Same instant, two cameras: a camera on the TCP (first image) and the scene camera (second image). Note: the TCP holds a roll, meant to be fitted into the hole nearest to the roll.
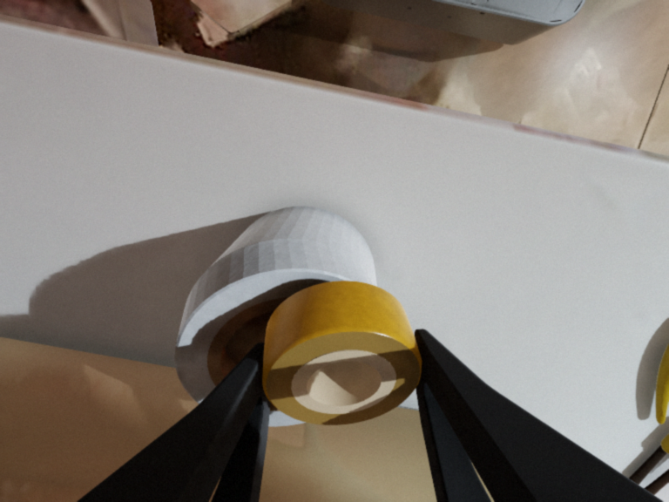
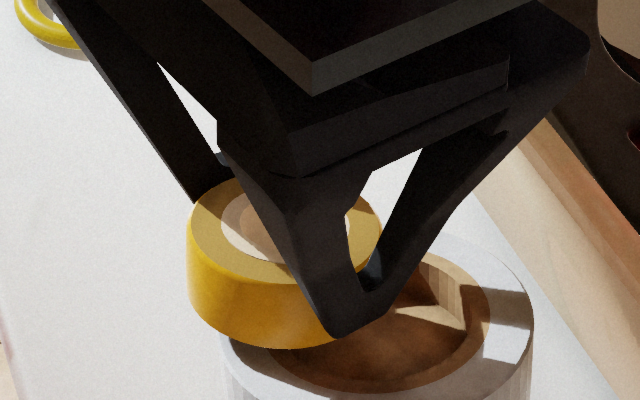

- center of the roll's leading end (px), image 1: (337, 331)
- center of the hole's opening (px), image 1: (289, 359)
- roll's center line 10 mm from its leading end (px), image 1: (340, 358)
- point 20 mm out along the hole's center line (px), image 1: (295, 412)
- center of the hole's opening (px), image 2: (373, 313)
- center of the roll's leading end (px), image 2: (281, 288)
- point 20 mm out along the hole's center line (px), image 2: (370, 241)
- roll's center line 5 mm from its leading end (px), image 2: (282, 271)
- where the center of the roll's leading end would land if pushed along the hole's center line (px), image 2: (283, 305)
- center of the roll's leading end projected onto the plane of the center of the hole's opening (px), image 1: (334, 320)

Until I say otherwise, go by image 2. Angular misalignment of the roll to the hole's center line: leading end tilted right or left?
left

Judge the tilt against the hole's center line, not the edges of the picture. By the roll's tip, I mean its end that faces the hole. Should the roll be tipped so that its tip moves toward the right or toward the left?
Its tip should move toward the right.

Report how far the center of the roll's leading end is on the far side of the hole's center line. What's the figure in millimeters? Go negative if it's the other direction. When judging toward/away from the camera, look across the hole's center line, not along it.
5.1

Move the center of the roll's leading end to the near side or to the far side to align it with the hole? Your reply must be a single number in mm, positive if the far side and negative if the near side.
-5.1

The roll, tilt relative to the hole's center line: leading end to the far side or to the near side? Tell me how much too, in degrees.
2° to the far side

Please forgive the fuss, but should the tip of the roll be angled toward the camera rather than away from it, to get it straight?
Yes

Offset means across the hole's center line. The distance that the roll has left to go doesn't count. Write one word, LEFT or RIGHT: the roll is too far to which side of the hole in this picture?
LEFT

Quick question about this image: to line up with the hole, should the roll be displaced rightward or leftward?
It should be displaced rightward.
